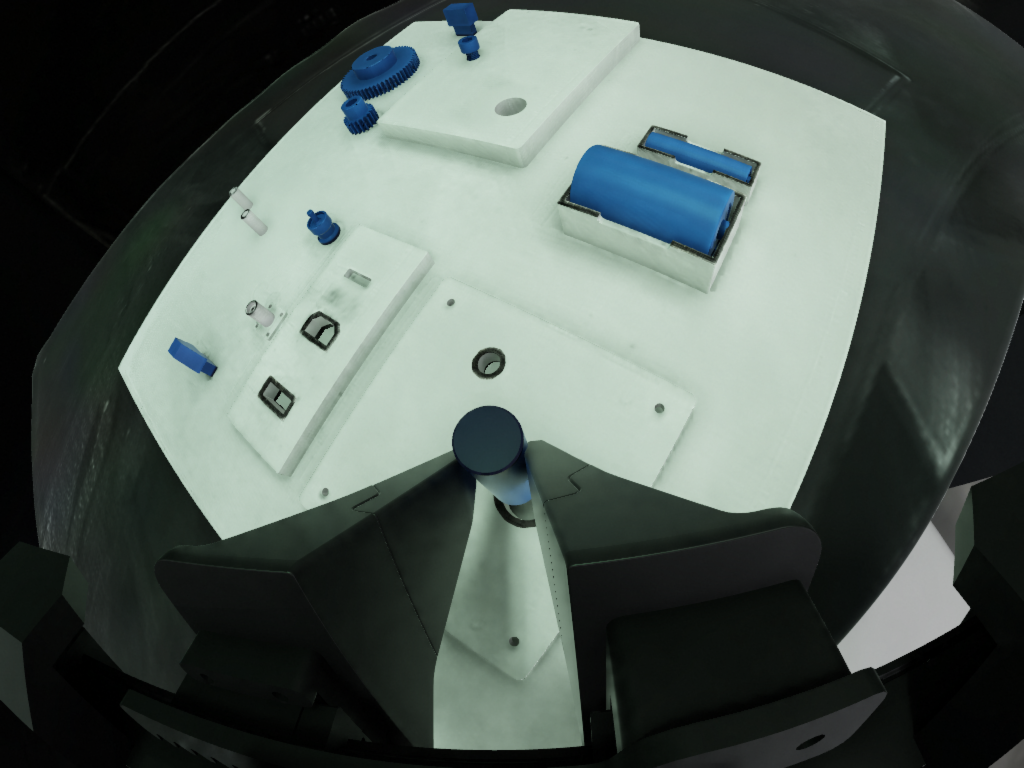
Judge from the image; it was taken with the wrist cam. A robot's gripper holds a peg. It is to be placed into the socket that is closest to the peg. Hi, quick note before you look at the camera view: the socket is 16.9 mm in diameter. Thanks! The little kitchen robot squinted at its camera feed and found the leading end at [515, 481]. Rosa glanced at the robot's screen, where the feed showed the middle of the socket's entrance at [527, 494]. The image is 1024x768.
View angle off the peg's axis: 13°

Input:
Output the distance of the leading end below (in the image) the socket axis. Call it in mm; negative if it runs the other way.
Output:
-4

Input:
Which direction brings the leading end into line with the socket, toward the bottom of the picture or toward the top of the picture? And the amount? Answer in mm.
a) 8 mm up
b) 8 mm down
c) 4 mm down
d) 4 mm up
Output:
c

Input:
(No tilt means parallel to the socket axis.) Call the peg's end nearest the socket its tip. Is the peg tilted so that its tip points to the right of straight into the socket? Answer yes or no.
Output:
no
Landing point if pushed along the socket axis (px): [518, 482]

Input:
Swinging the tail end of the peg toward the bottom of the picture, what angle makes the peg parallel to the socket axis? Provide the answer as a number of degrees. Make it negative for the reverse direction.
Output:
3

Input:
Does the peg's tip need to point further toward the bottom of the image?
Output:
No

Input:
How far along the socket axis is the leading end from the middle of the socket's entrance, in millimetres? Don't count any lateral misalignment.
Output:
Hard to tell when looking along the axis: roughly 0 to 15 mm. A look from the side would settle it.
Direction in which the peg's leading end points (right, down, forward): [0.13, 0.39, 0.91]
